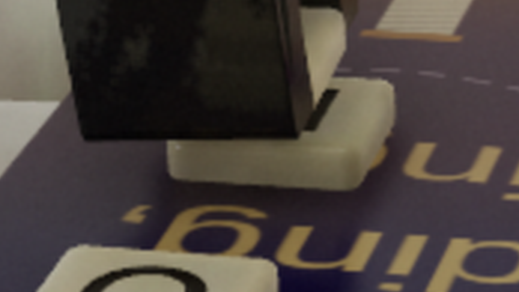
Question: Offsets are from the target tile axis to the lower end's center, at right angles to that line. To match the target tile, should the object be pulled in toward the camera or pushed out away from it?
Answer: Pulled in
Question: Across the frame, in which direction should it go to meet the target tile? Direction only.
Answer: right
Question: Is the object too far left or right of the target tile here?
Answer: left
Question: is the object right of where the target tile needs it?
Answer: no
